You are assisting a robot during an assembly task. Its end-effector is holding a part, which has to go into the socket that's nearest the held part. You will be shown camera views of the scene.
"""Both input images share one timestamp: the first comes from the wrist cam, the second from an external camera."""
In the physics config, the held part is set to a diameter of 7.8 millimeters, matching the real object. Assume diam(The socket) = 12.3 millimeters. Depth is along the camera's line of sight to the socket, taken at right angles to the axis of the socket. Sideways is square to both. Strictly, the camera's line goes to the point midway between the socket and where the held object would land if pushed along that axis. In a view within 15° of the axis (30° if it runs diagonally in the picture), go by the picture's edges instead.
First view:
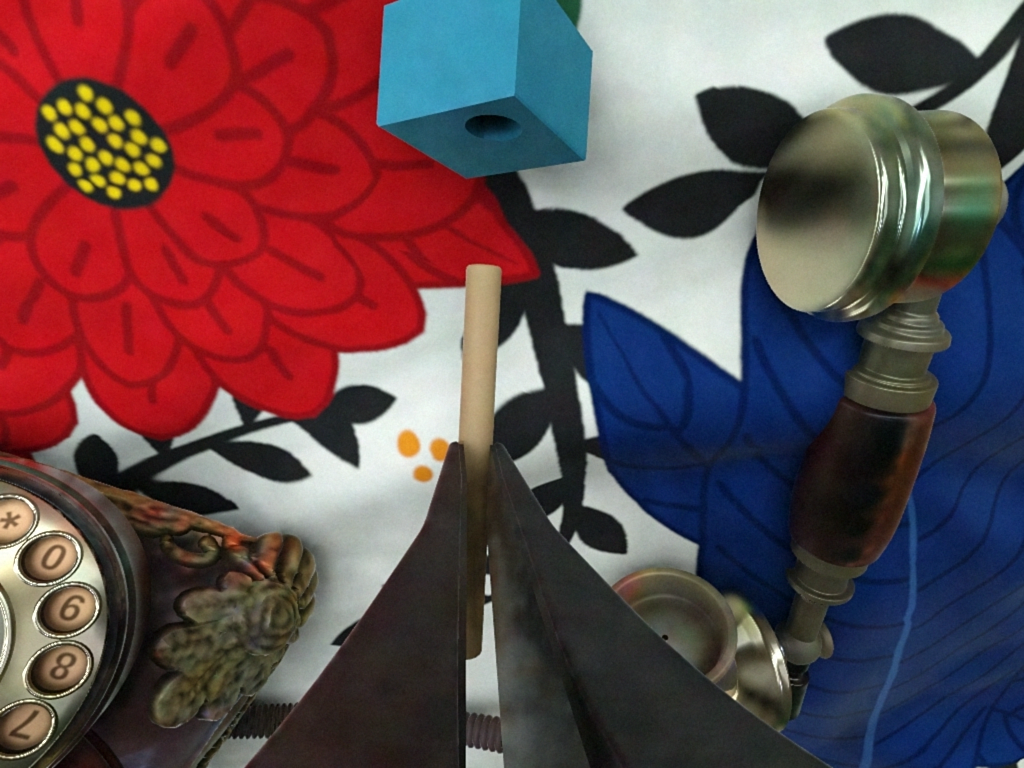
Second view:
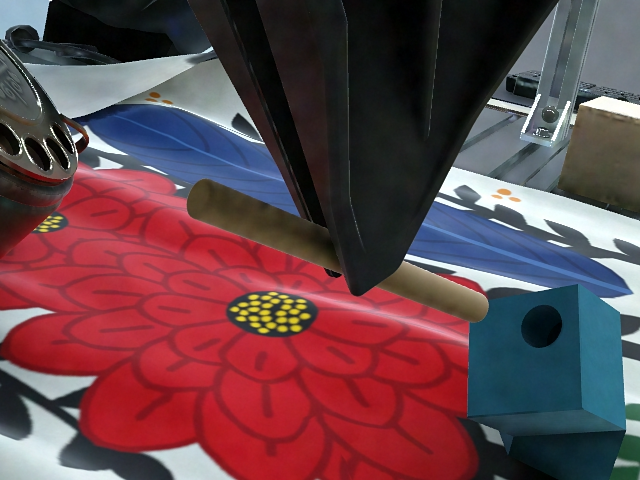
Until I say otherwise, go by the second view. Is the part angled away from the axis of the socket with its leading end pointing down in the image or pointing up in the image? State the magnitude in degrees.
4.6 deg up
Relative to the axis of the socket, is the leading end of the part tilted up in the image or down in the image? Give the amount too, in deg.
4.6 deg up
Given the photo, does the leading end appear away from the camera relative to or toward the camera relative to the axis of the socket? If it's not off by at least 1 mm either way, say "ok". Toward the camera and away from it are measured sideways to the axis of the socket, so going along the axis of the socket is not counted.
ok
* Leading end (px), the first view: [484, 266]
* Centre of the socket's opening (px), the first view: [493, 128]
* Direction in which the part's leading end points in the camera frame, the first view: [0.05, -1.00, -0.08]
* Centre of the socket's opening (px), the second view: [541, 326]
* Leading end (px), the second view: [476, 308]
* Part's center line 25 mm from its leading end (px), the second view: [415, 284]
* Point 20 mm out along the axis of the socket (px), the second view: [503, 303]
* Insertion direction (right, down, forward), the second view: [0.66, 0.36, 0.66]
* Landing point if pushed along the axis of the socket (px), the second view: [532, 339]
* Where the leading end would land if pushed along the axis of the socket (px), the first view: [492, 136]
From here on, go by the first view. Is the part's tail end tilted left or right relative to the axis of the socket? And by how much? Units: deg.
0.8 deg right
